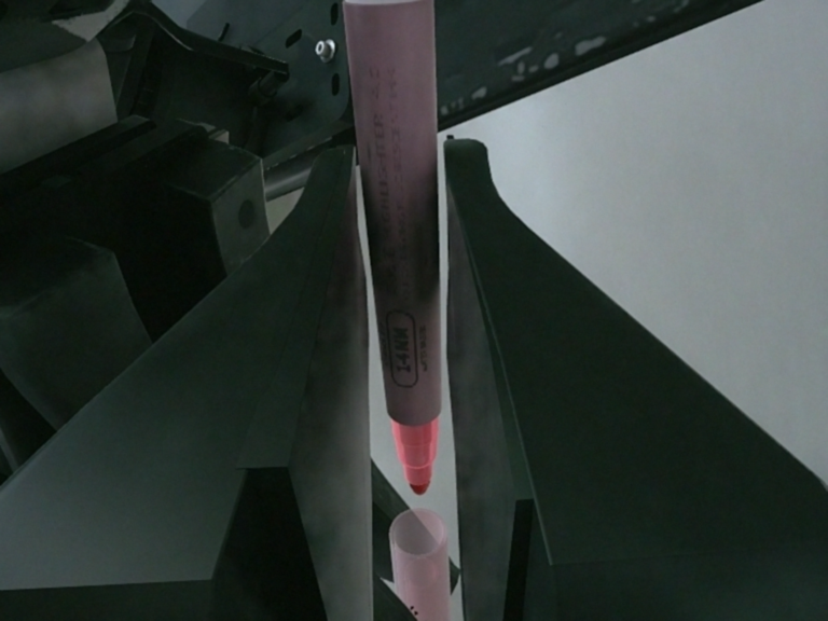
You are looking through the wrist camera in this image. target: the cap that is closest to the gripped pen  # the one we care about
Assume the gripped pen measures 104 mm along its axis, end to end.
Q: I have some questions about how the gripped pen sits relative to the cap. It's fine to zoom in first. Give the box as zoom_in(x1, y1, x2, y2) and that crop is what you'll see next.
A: zoom_in(320, 360, 550, 590)
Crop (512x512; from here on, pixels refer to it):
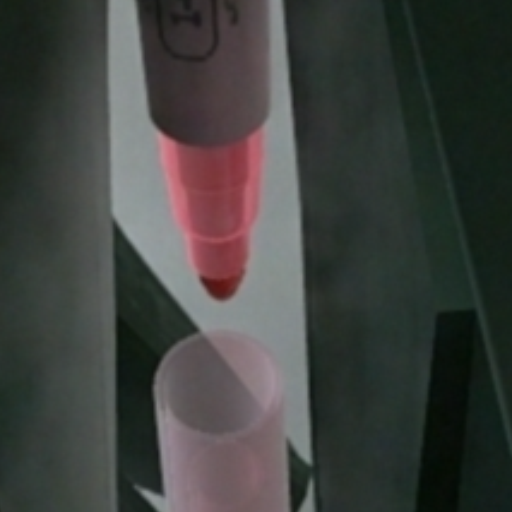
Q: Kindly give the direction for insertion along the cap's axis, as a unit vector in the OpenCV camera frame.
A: [0.05, 0.82, 0.57]
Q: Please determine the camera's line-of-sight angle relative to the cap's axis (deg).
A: 35°
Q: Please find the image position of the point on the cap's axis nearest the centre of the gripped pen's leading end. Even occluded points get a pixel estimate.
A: (217, 365)
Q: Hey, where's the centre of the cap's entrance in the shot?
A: (219, 383)
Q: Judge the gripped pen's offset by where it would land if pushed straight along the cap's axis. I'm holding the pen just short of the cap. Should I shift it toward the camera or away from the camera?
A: I should shift it toward the camera.
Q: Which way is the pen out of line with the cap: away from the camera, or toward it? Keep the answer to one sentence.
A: It is out of line away from the camera.
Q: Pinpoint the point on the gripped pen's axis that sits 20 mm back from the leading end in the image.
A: (211, 157)
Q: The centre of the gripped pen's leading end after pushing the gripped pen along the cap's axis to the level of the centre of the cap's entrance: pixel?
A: (222, 316)
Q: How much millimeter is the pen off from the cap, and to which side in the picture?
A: 0.7 mm to the right
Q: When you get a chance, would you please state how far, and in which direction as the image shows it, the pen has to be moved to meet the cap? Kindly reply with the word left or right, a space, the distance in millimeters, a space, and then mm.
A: left 0.7 mm
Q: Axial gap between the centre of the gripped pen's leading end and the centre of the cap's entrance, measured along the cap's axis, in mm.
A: 2.9 mm
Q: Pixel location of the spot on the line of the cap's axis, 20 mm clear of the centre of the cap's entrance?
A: (209, 247)
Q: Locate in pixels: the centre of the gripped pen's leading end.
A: (220, 298)
